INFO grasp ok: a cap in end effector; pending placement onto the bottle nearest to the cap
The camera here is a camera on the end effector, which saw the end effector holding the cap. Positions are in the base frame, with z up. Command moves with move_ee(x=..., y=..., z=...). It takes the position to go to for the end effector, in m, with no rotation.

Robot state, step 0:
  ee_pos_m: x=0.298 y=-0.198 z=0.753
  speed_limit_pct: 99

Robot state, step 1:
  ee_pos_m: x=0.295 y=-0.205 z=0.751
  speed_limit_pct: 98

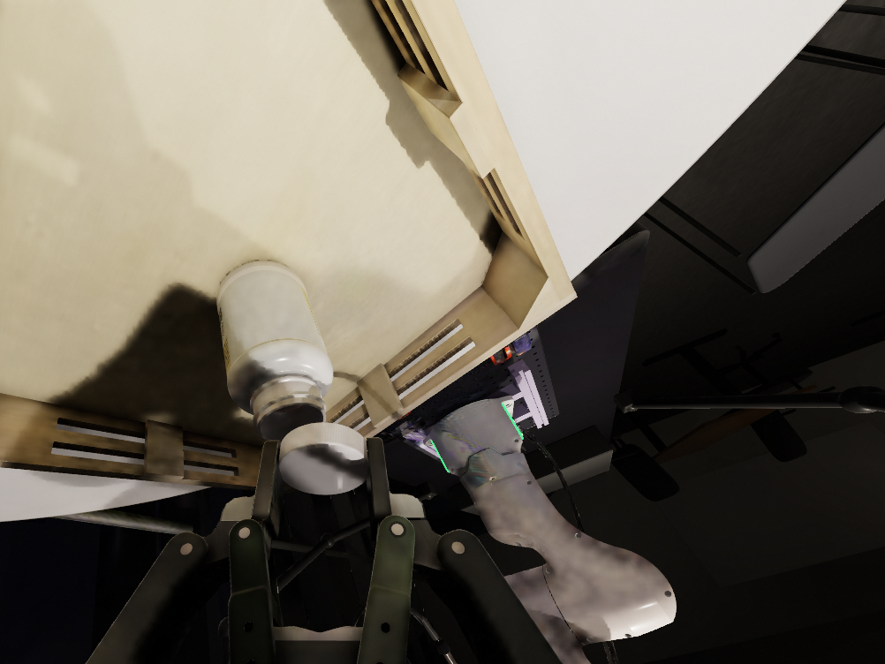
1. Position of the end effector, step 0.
x=0.298 y=-0.198 z=0.753
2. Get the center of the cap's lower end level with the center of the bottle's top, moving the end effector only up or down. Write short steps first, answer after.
Now at x=0.295 y=-0.205 z=0.751
Move by x=0.000 y=0.000 z=-0.021
x: 0.295 + 0.000 = 0.295
y: -0.205 + 0.000 = -0.205
z: 0.751 - 0.021 = 0.730
=> move_ee(x=0.295, y=-0.205, z=0.730)
